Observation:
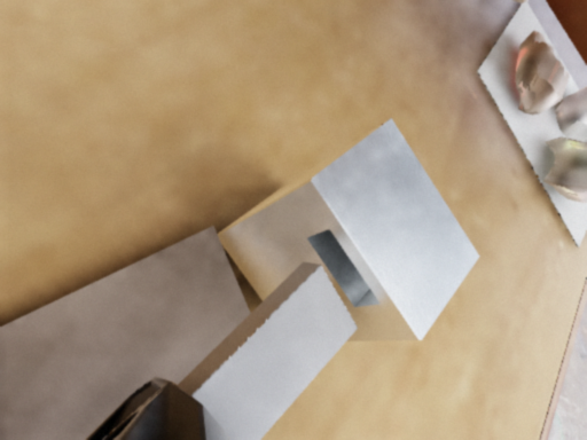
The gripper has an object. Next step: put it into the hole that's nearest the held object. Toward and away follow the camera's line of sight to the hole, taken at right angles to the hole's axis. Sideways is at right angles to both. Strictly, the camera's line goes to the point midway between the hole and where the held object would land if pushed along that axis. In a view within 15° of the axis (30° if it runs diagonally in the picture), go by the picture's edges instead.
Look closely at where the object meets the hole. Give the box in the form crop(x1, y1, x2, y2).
crop(170, 170, 440, 440)
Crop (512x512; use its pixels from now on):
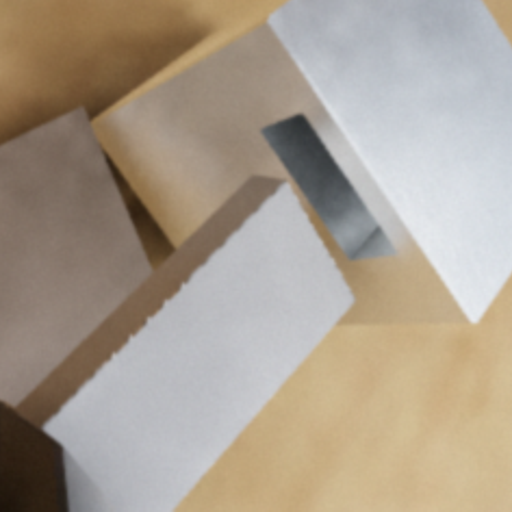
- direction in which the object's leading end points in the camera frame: [0.68, -0.59, 0.43]
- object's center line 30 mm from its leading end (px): [138, 408]
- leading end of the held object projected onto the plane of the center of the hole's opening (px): [326, 213]
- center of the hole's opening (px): [327, 190]

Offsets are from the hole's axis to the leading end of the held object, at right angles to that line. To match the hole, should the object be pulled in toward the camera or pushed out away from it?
Pulled in
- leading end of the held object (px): [306, 235]

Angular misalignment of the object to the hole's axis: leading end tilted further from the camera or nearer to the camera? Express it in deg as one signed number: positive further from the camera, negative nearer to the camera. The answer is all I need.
-9

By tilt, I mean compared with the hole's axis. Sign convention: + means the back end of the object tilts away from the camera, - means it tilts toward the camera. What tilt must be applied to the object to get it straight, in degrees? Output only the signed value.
-9

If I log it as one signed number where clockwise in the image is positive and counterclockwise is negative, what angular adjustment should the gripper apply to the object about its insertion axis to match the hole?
-12°
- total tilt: 9 degrees
